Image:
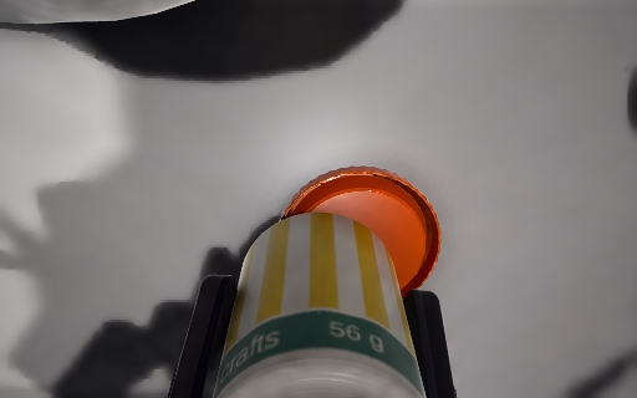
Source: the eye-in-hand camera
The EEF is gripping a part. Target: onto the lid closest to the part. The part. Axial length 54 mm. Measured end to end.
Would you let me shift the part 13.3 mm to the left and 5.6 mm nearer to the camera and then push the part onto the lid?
No. That move goes the wrong way. Swing the part's rear end 7° further from the camera, pivoting on its leading end. Move the part 13.3 mm to the right and 5.6 mm nearer to the camera. Then guide it straight on.

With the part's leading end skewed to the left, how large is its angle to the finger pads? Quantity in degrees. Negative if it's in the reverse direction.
1
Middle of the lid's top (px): (358, 251)
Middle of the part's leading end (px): (318, 285)
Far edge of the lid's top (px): (363, 305)
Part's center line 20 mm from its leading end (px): (318, 327)
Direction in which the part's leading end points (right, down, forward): [0.00, -0.29, 0.96]
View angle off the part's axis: 30°

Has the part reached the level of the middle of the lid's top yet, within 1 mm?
No
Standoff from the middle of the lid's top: 7.2 mm
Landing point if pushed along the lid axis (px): (317, 271)
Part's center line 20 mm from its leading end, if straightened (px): (319, 335)
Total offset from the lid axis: 14.5 mm
